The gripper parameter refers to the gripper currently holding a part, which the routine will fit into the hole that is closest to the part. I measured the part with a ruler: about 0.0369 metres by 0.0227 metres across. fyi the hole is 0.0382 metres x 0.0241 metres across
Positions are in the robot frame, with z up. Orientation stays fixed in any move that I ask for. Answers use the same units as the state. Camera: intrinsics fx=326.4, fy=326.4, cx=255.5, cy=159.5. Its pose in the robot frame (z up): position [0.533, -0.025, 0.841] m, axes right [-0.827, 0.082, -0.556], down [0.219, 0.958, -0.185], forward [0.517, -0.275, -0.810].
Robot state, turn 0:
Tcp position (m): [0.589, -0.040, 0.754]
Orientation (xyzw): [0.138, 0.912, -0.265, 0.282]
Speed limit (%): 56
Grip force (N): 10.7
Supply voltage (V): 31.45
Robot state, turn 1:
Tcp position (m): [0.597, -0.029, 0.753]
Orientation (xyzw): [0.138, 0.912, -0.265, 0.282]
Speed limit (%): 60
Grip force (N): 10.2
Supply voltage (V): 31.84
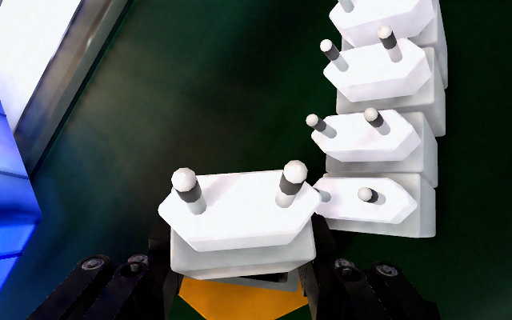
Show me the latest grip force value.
10.2 N
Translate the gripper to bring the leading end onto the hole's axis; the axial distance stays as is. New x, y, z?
[0.597, -0.029, 0.753]
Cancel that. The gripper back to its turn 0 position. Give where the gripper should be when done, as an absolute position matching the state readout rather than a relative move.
[0.589, -0.040, 0.754]
